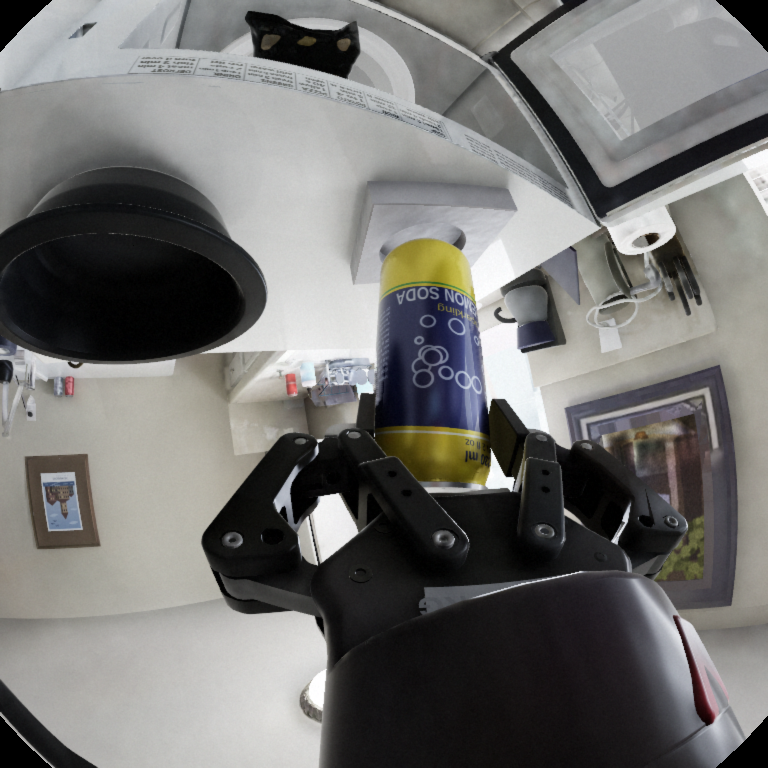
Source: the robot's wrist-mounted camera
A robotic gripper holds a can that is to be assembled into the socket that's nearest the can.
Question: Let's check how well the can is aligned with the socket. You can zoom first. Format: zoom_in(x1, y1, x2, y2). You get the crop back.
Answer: zoom_in(190, 130, 610, 550)
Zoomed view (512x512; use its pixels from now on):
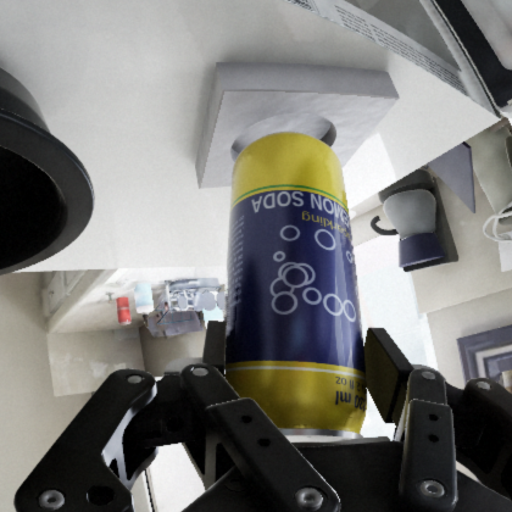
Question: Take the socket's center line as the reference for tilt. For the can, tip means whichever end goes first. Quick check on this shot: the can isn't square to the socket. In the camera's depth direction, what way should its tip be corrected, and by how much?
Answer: Toward the camera, 18.0°
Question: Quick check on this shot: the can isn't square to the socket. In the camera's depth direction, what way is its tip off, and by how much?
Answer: Away from the camera, 18.0°
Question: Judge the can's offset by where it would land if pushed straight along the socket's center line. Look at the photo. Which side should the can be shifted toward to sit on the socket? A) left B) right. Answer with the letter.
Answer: B
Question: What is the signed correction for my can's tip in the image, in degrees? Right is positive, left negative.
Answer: -8.2°
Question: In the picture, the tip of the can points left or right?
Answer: right
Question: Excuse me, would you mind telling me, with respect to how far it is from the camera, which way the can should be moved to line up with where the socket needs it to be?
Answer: Farther from the camera
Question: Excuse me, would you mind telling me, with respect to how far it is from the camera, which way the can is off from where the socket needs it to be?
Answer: Too near the camera
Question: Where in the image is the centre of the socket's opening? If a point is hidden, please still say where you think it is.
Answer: [284, 145]
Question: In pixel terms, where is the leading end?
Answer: [287, 165]
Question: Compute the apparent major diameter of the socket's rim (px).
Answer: 108 px
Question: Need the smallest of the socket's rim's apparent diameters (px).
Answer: 55 px
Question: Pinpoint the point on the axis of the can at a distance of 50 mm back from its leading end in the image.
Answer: [290, 239]
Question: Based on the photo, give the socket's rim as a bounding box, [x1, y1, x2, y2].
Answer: [230, 112, 336, 171]
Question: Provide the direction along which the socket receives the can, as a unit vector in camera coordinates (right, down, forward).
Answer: [-0.18, -0.97, 0.18]
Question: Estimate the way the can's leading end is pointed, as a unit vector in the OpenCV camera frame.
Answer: [0.04, -0.90, 0.44]
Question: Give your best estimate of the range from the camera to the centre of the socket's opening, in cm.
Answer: 25.4 cm
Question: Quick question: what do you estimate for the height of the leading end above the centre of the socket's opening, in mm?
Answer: 18.8 mm
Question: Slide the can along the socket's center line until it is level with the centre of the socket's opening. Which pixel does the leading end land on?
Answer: [279, 137]
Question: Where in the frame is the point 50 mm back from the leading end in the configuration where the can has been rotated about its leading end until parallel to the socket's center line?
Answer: [308, 250]
